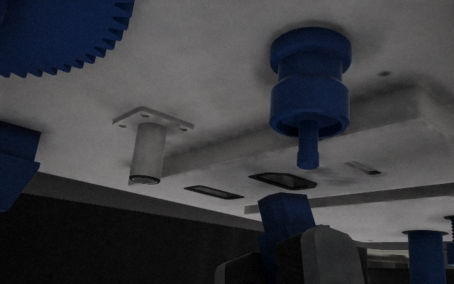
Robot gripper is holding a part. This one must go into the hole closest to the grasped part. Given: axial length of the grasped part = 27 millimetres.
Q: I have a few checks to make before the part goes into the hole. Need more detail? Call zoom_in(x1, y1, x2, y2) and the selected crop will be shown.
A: zoom_in(220, 170, 330, 280)
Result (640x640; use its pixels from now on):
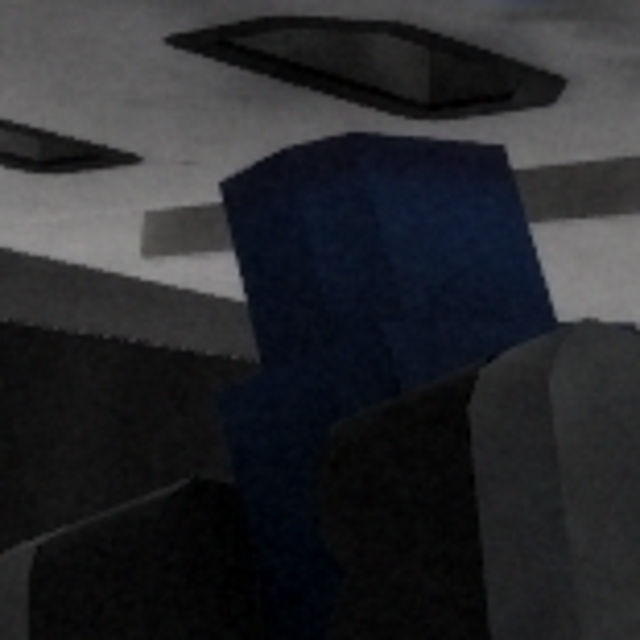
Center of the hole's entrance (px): (385, 68)
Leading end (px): (378, 163)
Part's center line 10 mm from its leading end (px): (426, 340)
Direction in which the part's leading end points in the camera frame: [-0.20, -0.89, 0.42]
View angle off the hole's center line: 76.1°
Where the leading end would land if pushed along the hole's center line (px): (381, 70)
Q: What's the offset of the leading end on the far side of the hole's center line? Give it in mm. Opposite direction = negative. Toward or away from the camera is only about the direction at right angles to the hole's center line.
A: 0.5
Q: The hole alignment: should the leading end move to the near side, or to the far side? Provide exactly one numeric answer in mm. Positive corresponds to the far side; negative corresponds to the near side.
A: -0.5
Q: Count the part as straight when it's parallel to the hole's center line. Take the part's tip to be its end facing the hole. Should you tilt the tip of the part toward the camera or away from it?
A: toward
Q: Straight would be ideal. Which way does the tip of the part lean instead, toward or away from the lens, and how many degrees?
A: Away from the lens, 4.3°
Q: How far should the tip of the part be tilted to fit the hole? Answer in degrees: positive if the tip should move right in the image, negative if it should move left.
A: +16.8°
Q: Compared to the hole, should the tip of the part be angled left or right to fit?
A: Right.
